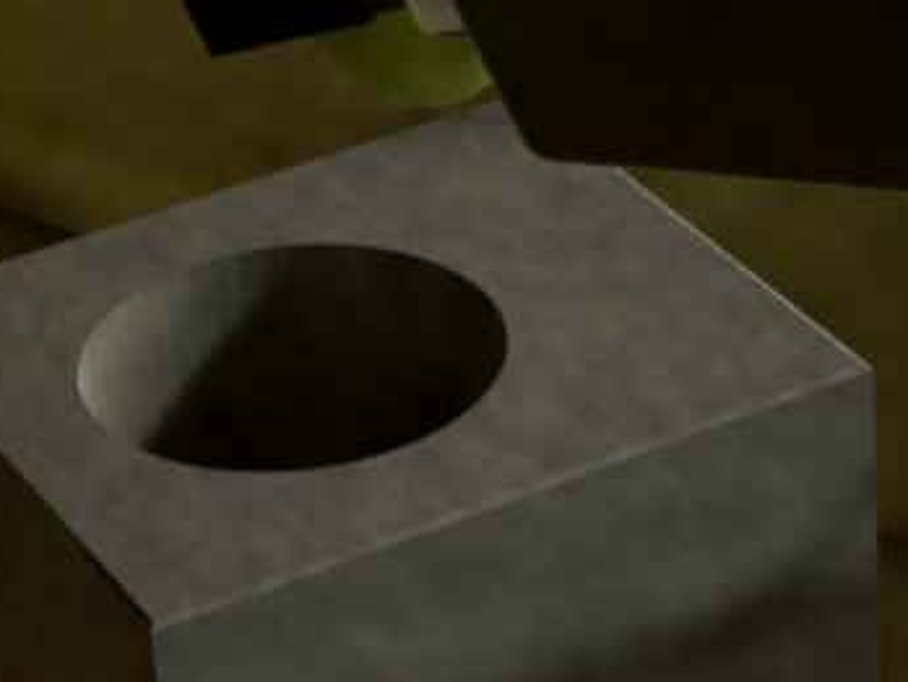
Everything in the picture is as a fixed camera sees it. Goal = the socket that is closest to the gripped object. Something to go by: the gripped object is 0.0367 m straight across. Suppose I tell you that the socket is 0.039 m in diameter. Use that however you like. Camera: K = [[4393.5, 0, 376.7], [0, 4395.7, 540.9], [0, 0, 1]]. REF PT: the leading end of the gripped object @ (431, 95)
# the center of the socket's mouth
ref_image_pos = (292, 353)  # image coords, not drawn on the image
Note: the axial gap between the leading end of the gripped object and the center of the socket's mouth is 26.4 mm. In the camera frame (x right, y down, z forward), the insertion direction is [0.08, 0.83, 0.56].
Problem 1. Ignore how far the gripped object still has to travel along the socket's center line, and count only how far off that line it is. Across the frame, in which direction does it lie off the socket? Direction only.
right
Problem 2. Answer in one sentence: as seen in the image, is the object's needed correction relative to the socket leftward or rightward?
Its needed correction is leftward.
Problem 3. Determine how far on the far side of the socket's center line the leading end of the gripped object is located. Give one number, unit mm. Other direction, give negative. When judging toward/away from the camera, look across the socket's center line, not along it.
-2.6
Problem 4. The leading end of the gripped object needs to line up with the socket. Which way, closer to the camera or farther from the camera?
farther
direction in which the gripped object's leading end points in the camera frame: [0.08, 0.82, 0.57]
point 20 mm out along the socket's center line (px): (272, 160)
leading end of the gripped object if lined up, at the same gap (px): (265, 96)
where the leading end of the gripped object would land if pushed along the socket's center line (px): (452, 354)
